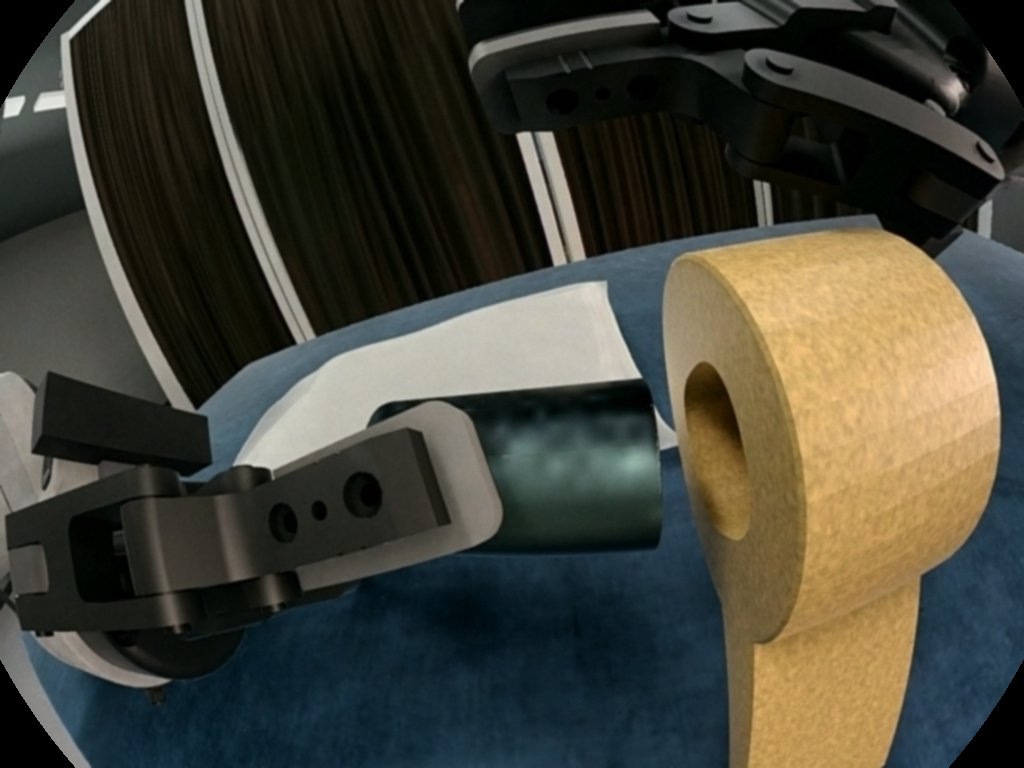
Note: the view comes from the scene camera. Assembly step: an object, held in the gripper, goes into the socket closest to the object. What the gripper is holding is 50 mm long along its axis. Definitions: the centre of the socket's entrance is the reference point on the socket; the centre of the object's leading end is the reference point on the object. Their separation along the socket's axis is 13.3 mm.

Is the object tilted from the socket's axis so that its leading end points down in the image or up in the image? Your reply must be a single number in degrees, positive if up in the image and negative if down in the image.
-7

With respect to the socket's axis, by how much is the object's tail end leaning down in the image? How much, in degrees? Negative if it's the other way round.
-7

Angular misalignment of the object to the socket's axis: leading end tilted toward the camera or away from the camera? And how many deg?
2° away

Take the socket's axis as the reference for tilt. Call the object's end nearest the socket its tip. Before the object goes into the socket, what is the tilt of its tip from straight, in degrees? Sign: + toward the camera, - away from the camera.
-2°

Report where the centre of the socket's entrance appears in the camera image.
(711, 452)

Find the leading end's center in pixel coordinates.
(646, 464)

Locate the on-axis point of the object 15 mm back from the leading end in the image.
(569, 471)

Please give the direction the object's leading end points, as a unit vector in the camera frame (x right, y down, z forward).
[0.98, -0.09, -0.20]

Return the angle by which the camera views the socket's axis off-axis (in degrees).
76

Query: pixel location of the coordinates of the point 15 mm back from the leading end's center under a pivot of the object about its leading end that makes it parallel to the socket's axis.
(570, 480)

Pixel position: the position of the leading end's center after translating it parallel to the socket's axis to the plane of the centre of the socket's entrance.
(711, 449)
